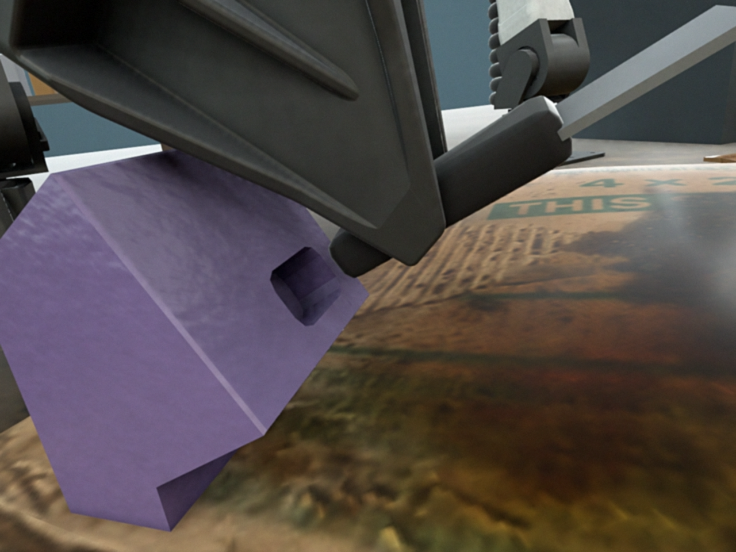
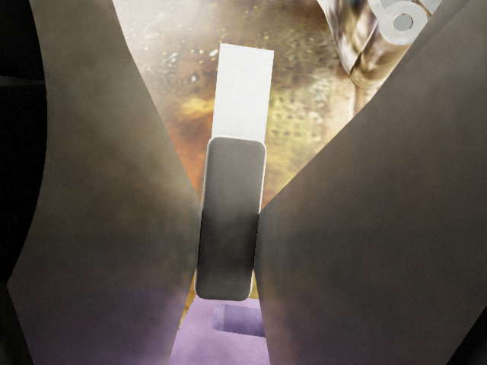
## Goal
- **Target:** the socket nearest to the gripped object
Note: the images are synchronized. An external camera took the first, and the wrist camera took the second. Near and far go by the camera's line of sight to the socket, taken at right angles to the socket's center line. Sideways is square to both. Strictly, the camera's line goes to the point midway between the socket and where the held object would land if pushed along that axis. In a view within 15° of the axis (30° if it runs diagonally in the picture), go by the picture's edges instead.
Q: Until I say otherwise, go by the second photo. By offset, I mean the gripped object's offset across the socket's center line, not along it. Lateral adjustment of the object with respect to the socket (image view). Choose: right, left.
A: Right
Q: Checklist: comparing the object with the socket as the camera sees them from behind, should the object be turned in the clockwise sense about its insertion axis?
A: Yes
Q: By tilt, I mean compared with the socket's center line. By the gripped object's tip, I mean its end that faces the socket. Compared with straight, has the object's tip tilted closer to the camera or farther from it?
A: Closer to the camera.
